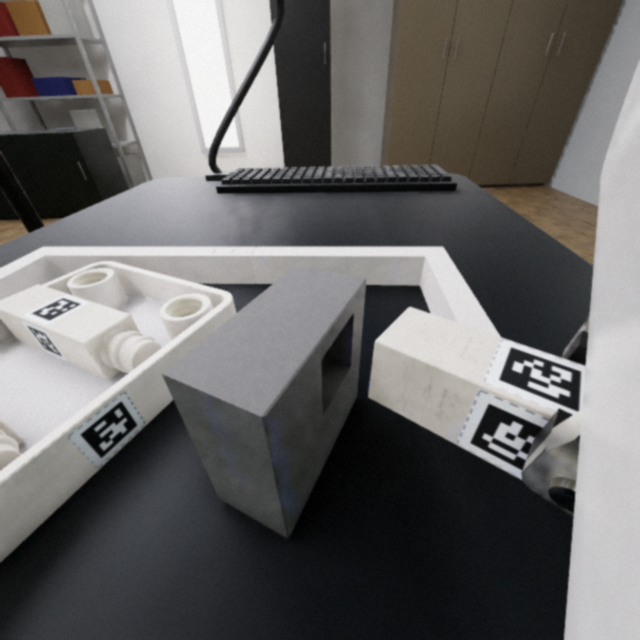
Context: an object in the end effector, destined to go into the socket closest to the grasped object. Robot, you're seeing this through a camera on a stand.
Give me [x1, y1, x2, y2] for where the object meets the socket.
[320, 150, 620, 450]
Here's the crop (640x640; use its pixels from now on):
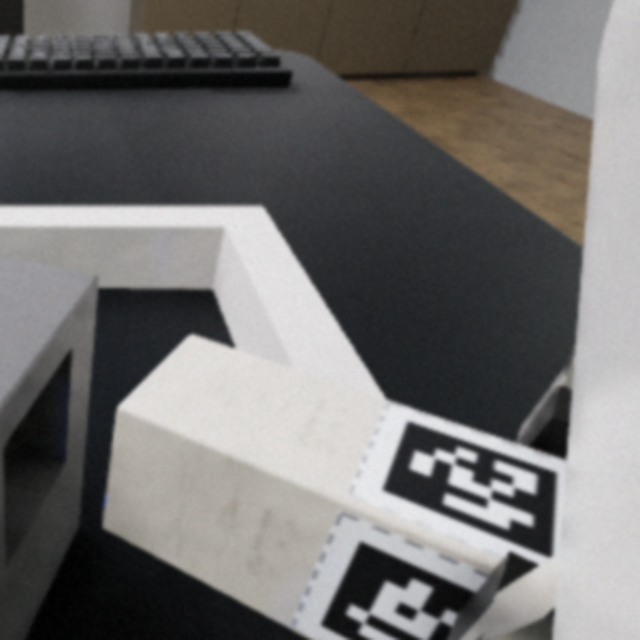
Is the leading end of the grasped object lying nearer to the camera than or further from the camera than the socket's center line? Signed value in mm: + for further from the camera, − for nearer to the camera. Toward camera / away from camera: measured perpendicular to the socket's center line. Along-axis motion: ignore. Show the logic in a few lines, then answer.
Leading end at (145, 428), socket at (39, 456)
Gap along the axis ≈ 16.5 mm
Pushed straight in, it lands at (66, 406)
Its miss has a component of 11.6 px further from the camera
Scale that way ≈ 1.33 px/mm
Offset = 11.6 / 1.33 = 8.7 mm
=> 8.7
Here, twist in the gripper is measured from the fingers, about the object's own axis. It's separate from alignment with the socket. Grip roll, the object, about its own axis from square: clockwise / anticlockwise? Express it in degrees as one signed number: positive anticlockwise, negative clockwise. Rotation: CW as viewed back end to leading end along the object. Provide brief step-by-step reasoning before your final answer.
Across its leading end, its midline runs from (135, 484) to (155, 365)
Square in the fingers, that would run from (137, 482) to (154, 367)
So it's rolled about 3° clockwise
=> -3
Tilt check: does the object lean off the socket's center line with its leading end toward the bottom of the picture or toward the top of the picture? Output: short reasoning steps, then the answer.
Leading end at (145, 428)
50 mm back along its center line: (436, 554)
If it were straight, that would be at (439, 511)
The difference has a component of 42.9 px toward the bottom of the picture
At about 6.21 px/mm, that's 42.9 / 6.21 = 6.9 mm
Its back end leans asin(6.9 / 50) = 8° that way, so its leading end points toward the top of the picture
=> Up
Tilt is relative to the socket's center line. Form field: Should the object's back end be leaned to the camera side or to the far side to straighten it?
The back end should be leaned 8° to the far side.
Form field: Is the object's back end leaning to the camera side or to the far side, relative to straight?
The back end leans 8° to the camera side.
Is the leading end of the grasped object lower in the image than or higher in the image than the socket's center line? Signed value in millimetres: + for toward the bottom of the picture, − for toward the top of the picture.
-10.8
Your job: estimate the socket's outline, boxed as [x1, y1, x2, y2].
[2, 346, 72, 570]
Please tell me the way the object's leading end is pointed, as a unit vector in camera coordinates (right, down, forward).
[-0.79, -0.34, 0.50]
